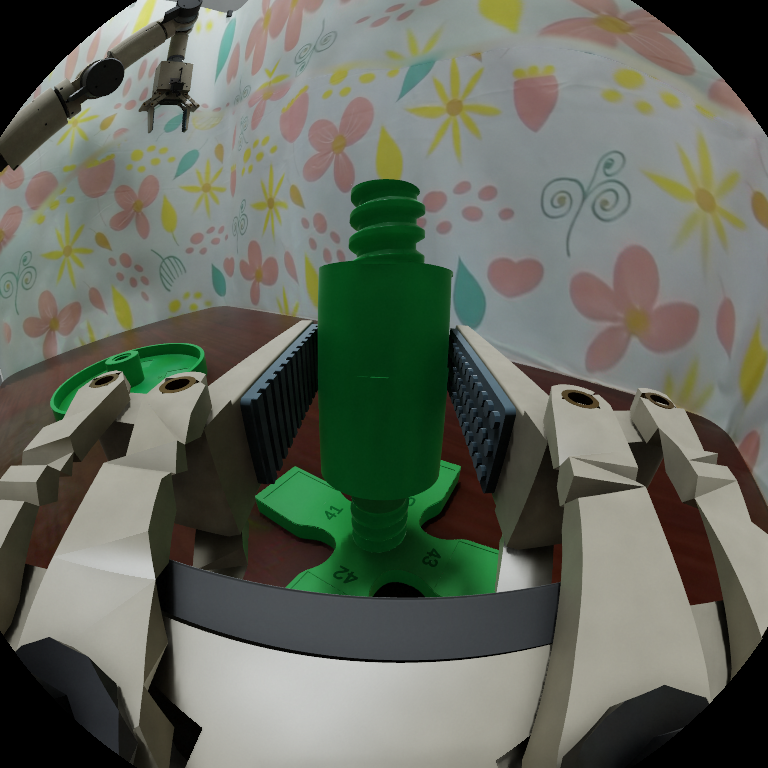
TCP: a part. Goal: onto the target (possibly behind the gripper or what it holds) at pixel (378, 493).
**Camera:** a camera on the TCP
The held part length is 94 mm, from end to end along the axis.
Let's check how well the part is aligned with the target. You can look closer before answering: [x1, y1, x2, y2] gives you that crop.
[190, 170, 600, 580]
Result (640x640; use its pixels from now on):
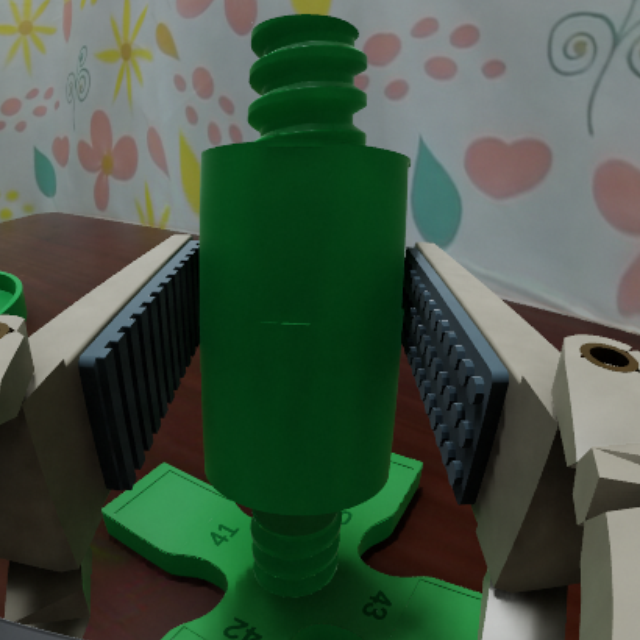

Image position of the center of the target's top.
[294, 504]

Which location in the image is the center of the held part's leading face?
[297, 464]

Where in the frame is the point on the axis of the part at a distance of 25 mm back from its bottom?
[300, 359]

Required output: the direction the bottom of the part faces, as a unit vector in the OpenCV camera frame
[-0.03, 0.97, 0.22]

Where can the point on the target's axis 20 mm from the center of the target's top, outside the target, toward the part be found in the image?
[295, 442]

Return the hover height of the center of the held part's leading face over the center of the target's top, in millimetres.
15.5

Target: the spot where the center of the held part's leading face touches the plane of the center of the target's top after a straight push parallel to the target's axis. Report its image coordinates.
[296, 511]

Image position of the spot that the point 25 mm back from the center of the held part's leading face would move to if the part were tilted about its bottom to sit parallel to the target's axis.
[298, 368]

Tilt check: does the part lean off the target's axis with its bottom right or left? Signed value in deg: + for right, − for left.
-0.8

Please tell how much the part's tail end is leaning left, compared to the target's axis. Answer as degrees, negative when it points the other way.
-0.8

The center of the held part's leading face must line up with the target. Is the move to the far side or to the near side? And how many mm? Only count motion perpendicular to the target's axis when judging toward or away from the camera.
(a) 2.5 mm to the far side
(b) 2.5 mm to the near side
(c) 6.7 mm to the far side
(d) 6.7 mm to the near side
a

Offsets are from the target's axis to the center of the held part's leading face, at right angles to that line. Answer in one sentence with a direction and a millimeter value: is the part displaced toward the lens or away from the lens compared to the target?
It is displaced 2.5 mm toward the lens.

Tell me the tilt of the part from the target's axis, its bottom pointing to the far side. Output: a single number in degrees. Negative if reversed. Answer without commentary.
-11.5

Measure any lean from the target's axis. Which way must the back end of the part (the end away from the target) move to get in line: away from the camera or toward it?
Toward it

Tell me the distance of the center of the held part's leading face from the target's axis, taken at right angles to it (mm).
2.6
